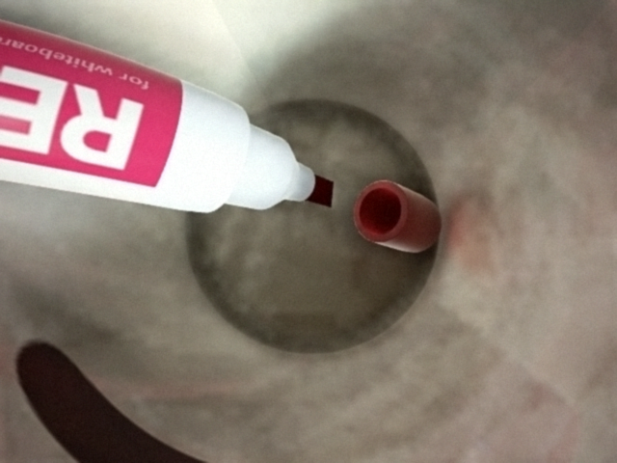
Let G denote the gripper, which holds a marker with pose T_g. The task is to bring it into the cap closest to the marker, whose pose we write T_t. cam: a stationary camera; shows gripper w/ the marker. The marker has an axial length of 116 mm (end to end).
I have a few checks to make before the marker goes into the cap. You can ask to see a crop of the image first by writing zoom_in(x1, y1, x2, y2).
zoom_in(150, 100, 450, 400)
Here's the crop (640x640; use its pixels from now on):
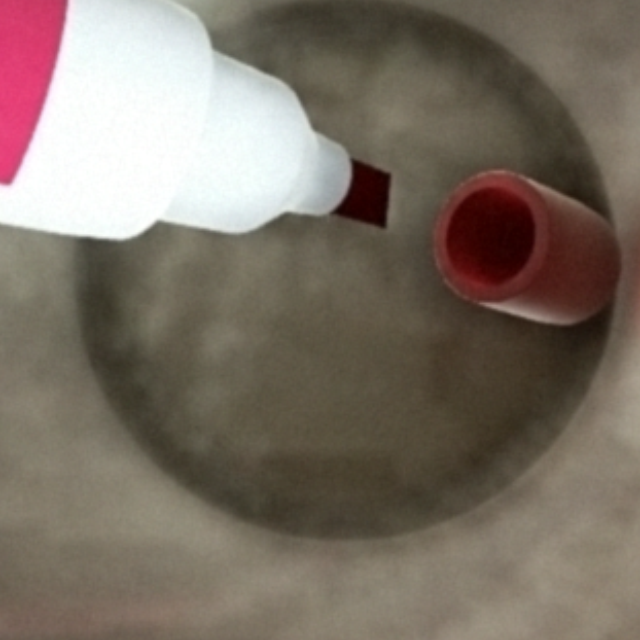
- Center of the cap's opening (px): (489, 236)
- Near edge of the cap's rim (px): (532, 251)
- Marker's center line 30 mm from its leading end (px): (64, 109)
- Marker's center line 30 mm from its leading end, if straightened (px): (71, 108)
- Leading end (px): (379, 204)
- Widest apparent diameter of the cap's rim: 102 px
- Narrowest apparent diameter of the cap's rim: 87 px
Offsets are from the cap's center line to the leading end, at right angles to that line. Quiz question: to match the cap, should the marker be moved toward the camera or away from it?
Away from it
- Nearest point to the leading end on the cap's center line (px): (358, 189)
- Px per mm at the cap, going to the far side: 7.1
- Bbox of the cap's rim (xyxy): [446, 186, 535, 286]
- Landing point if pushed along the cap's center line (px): (507, 247)
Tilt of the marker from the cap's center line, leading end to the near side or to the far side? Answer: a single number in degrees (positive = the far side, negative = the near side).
-2
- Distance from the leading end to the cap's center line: 0.003 m
